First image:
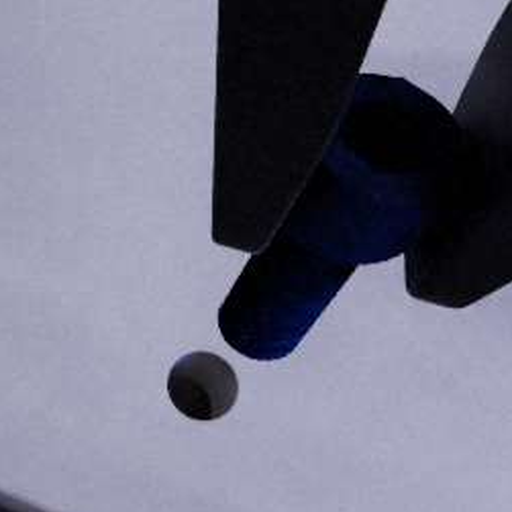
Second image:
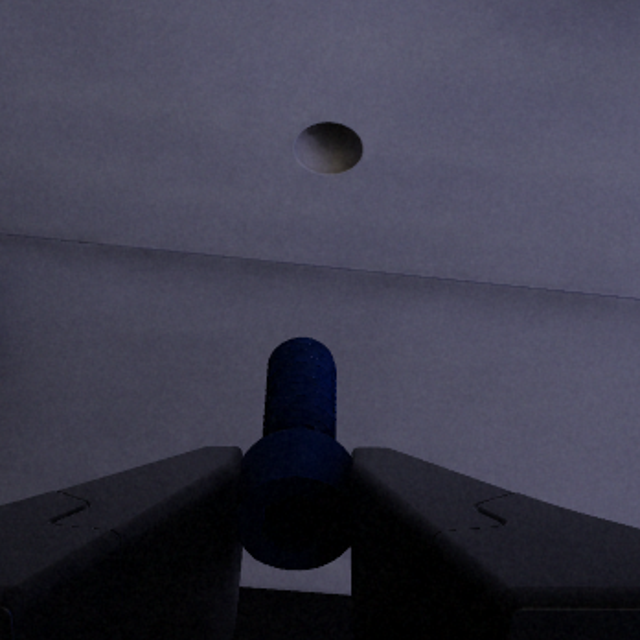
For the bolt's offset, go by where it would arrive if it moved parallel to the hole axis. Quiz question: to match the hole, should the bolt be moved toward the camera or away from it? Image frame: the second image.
Toward it
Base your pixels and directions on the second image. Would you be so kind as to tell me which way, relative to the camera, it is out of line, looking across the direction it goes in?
Away from the camera
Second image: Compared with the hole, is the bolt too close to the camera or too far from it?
Too far
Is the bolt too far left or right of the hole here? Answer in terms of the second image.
left
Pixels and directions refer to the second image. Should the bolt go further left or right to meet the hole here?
right
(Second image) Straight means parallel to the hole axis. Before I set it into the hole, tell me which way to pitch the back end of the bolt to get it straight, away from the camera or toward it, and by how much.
Away from the camera by 15.5°
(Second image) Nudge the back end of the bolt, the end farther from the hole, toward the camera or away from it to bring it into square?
Away from it
